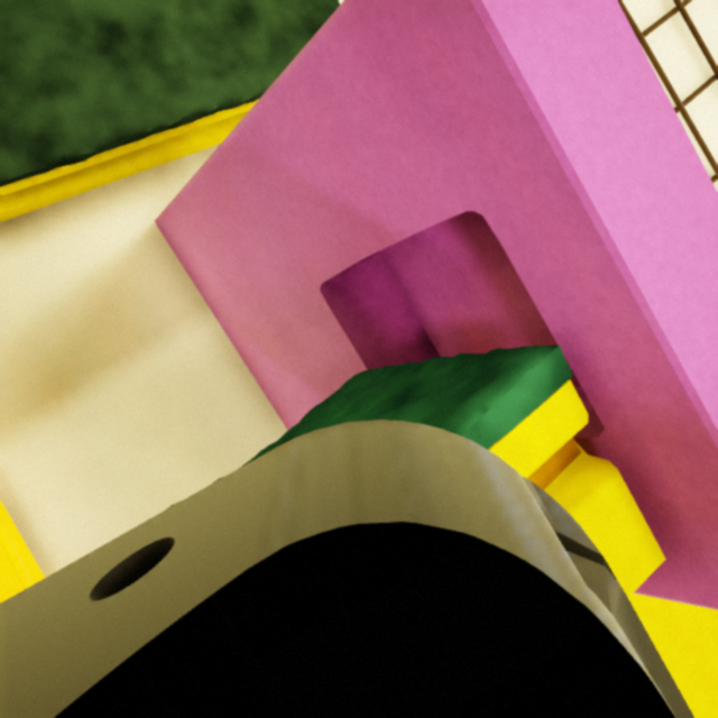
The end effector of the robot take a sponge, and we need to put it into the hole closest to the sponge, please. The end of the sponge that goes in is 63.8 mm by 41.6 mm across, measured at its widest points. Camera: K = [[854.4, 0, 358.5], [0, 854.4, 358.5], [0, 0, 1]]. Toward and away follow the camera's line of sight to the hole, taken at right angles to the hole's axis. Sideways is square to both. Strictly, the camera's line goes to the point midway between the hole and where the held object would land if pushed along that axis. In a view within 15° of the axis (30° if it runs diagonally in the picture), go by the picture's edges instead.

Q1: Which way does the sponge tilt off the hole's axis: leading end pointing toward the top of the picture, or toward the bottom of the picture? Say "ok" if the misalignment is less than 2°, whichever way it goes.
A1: ok

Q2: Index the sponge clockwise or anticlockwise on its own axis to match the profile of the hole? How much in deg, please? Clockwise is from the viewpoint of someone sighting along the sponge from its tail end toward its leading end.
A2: 2.4° anticlockwise

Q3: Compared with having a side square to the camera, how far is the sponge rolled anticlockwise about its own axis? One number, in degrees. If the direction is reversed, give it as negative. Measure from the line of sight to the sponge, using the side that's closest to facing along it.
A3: -23.2

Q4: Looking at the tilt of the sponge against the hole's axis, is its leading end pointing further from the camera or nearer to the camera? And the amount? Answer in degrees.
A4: 0.3° nearer

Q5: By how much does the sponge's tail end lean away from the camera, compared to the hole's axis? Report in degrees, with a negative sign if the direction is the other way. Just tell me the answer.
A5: +0.3

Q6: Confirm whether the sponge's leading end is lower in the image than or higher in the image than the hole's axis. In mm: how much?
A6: 21 mm lower

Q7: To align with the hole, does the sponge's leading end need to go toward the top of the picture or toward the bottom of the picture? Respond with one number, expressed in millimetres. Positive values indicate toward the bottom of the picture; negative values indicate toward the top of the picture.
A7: -21
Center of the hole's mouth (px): [438, 347]
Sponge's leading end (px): [498, 442]
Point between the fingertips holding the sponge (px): [349, 634]
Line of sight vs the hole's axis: 60.7°
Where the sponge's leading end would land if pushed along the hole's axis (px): [507, 435]
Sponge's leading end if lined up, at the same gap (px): [429, 353]
